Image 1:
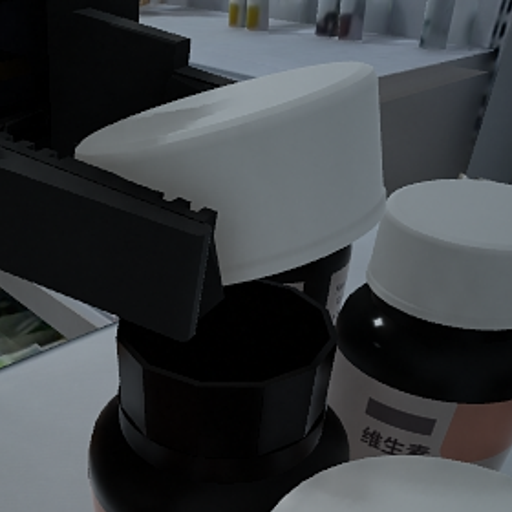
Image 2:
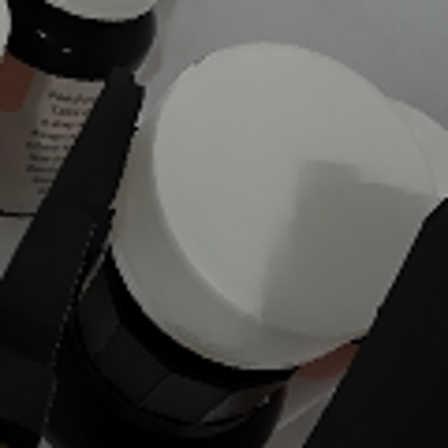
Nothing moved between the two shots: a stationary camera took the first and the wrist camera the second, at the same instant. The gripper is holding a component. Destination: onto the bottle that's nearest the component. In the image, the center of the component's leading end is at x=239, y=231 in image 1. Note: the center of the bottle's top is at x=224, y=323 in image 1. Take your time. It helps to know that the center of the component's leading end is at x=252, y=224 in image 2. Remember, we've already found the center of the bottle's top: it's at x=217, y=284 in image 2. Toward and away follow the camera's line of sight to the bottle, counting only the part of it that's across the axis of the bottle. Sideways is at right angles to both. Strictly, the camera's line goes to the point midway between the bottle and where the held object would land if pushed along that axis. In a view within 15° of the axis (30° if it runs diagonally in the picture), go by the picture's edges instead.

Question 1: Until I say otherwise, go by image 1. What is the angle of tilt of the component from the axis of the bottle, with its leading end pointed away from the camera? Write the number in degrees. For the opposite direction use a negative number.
-5
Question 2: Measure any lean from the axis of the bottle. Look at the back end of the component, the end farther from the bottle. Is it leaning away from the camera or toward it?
Away
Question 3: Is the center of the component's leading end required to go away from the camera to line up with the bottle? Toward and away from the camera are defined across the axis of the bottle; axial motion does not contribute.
No
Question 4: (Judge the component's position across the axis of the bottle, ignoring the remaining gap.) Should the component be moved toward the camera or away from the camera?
toward the camera
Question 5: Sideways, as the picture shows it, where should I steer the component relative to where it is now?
Further left
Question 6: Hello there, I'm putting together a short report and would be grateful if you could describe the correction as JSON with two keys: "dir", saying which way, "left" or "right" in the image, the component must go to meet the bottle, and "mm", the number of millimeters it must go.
{"dir": "left", "mm": 1.5}
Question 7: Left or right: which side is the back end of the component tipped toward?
Left
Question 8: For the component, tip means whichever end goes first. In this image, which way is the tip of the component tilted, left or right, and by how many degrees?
Right, 14 degrees
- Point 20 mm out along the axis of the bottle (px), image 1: x=230, y=216
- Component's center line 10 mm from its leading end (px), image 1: x=227, y=169
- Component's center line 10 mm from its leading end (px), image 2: x=280, y=201
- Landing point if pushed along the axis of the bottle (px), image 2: x=209, y=277
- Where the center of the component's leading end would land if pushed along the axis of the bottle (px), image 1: x=233, y=320
